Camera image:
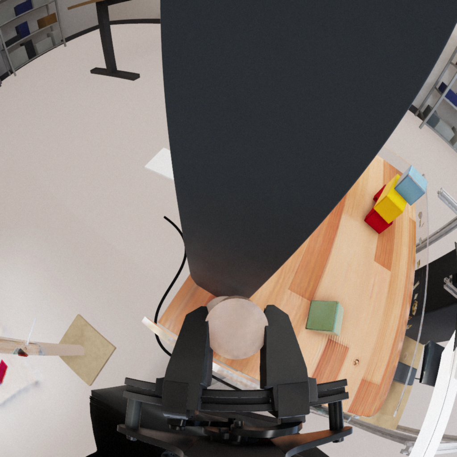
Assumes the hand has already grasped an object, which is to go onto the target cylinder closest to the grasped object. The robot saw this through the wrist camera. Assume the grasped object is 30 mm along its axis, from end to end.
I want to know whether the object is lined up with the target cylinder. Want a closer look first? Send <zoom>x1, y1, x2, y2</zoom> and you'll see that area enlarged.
<zoom>190, 280, 300, 390</zoom>
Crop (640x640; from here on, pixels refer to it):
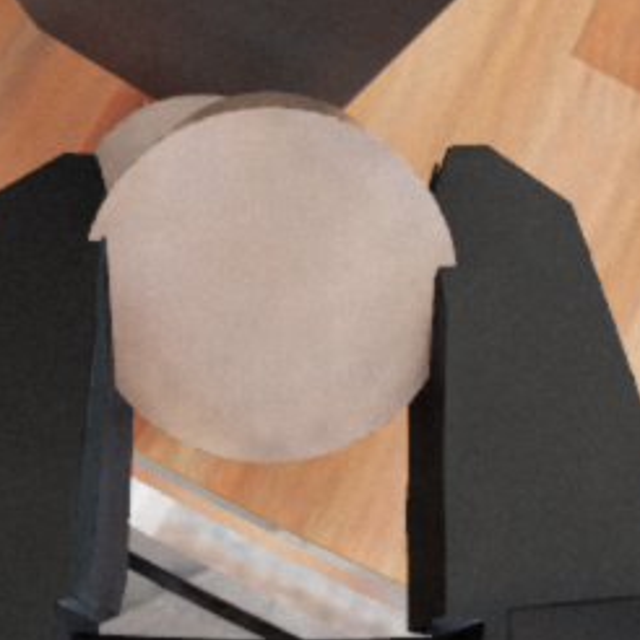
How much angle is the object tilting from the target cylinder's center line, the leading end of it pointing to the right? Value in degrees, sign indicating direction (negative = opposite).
8
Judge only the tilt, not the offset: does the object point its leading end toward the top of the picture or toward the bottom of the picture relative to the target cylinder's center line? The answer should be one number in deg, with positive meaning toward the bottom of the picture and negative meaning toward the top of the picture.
-13
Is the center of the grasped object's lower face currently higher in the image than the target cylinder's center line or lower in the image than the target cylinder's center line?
Lower
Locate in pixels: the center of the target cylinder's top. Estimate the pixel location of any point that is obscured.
[203, 221]
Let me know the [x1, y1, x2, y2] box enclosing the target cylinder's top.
[69, 93, 334, 350]
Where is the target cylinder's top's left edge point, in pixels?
[68, 217]
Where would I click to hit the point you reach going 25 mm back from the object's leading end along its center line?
[269, 278]
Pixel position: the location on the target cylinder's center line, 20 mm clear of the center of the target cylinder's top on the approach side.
[222, 204]
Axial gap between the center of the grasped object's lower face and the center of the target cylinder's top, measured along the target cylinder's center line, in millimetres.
Can't tell exactly when looking along the axis: about 9 to 25 mm. A side view would settle it.
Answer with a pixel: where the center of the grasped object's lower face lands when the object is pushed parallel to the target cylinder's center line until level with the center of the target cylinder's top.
[248, 243]
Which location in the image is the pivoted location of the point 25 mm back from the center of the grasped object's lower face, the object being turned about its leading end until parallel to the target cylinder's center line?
[313, 210]
